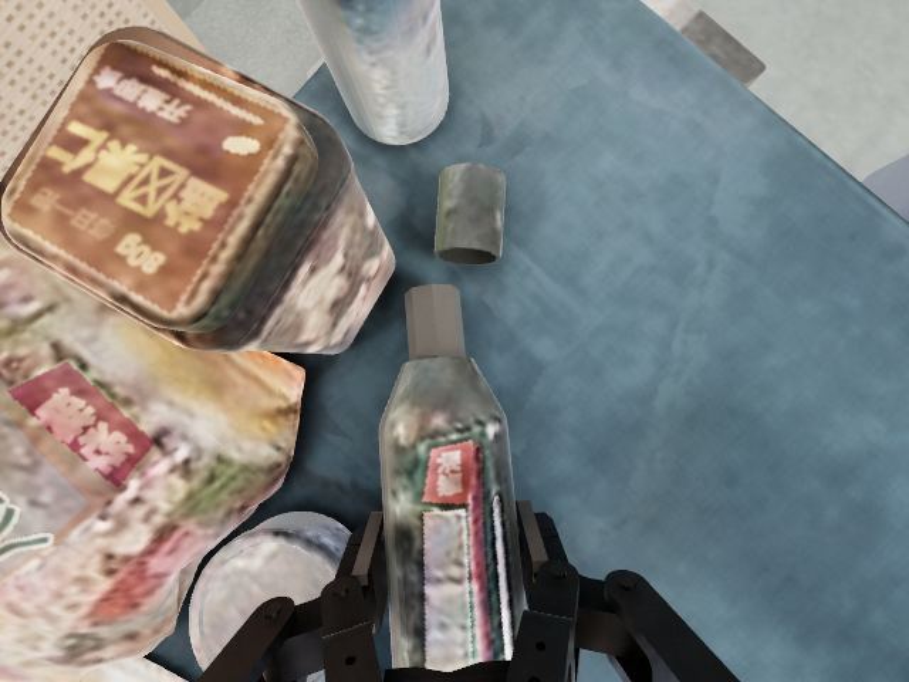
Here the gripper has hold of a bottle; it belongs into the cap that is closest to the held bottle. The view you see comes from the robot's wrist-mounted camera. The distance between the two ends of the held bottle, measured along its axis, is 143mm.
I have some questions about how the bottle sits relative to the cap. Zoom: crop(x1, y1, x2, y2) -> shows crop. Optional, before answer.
crop(290, 180, 600, 490)
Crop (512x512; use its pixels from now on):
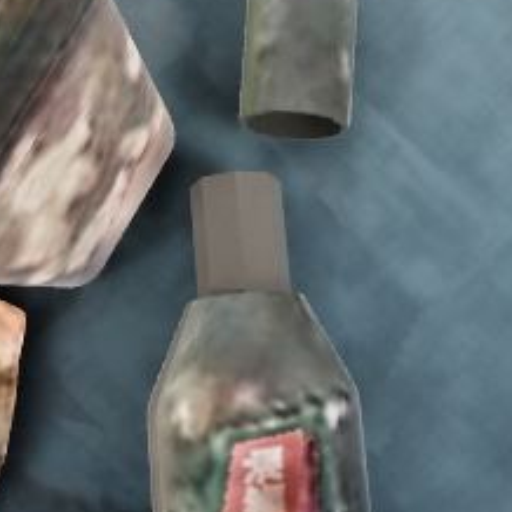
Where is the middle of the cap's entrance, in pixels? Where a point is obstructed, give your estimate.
(294,126)
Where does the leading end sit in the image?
(235,183)
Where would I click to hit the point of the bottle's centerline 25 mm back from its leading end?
(243,283)
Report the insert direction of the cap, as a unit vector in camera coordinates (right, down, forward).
[0.07, -0.99, 0.08]
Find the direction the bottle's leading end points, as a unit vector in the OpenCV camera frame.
[-0.09, -0.98, 0.16]
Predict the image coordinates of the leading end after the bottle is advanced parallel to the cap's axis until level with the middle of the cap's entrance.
(239,125)
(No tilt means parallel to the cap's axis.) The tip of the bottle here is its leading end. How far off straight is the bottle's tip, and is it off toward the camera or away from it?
5°, away from the camera
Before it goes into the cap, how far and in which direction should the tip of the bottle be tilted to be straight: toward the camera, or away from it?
5° toward the camera
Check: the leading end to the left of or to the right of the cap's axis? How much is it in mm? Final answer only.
Left, 13.5 mm
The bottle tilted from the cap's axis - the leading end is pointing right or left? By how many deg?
Left, 9°
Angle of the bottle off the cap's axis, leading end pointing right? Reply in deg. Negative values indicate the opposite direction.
-9
